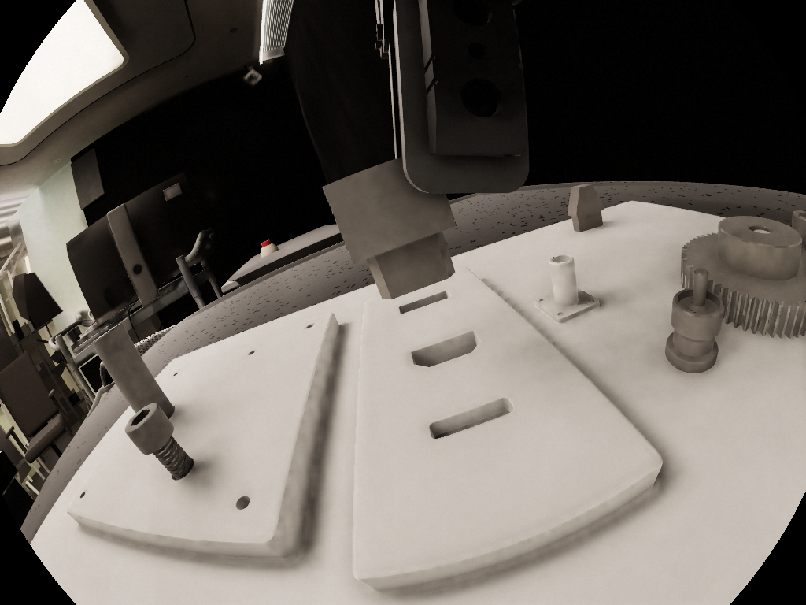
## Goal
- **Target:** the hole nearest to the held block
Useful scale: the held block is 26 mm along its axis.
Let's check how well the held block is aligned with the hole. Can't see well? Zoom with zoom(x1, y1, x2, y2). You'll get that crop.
zoom(250, 130, 640, 520)
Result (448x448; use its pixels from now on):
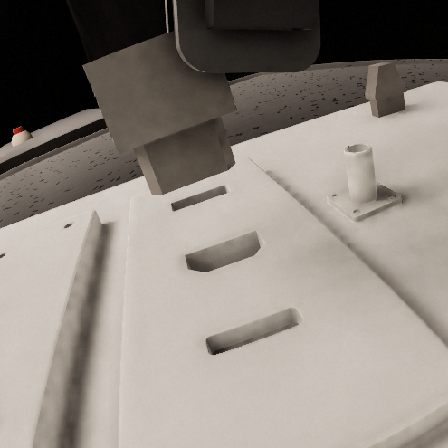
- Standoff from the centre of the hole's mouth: 23 mm

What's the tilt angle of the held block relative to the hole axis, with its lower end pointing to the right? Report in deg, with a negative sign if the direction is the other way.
1

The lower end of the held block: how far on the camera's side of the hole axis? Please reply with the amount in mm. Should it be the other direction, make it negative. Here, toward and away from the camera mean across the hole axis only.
7
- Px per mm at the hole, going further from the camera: 2.3
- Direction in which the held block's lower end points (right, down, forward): [0.34, 0.87, 0.36]
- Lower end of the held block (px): (192, 175)
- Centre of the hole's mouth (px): (225, 252)

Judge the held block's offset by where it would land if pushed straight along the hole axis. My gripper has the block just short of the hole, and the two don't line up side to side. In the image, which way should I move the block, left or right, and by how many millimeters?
Right, 2 mm

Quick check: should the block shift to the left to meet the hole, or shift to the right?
It should shift to the right.
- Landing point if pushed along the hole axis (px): (223, 270)
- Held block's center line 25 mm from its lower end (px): (145, 48)
